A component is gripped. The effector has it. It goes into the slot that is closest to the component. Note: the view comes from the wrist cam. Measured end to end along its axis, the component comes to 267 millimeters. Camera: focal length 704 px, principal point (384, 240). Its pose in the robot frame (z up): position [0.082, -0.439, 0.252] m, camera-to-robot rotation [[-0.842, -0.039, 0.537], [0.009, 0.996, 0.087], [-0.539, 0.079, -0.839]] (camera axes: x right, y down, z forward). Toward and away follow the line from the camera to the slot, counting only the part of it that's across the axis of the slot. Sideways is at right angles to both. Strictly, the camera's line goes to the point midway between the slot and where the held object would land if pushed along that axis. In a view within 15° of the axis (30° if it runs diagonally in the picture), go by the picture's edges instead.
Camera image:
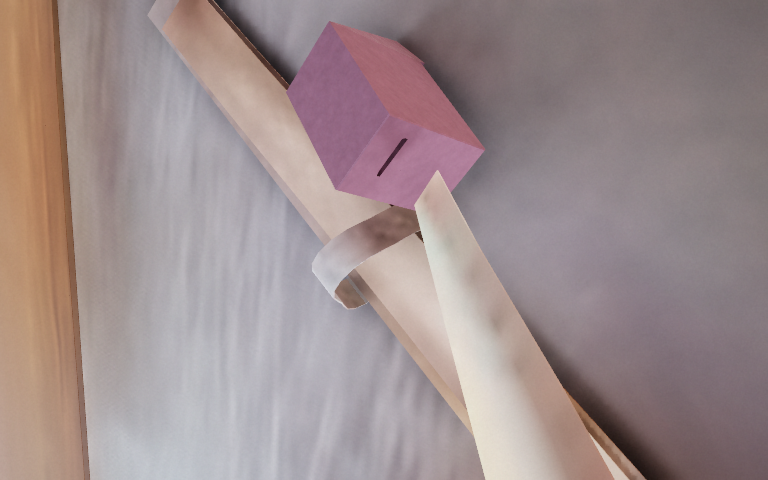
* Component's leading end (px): (426, 188)
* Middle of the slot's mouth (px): (391, 157)
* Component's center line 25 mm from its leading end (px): (439, 221)
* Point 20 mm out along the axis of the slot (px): (418, 202)
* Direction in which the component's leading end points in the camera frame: [-0.07, -0.40, 0.91]
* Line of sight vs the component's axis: 21 degrees
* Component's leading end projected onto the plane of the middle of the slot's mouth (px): (406, 156)
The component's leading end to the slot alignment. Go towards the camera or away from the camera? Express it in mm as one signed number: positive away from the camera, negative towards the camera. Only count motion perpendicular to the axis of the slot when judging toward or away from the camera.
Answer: -3.1
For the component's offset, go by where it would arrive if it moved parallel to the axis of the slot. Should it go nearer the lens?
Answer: Yes
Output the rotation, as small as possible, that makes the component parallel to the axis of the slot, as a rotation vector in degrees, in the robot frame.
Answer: [-22, -18, -9]
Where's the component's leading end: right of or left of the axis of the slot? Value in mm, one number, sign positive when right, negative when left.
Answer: 4.0
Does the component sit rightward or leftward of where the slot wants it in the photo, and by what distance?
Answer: Rightward, 4.0 mm
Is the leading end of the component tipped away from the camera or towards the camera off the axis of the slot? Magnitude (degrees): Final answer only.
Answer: 30 degrees away
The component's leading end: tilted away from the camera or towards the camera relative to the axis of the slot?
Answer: Away
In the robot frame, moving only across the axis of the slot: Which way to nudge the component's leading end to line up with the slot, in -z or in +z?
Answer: +z
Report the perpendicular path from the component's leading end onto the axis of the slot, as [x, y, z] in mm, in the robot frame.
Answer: [2.7, 0.3, 4.3]
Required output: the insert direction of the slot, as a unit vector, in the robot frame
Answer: [0.67, -0.64, -0.37]
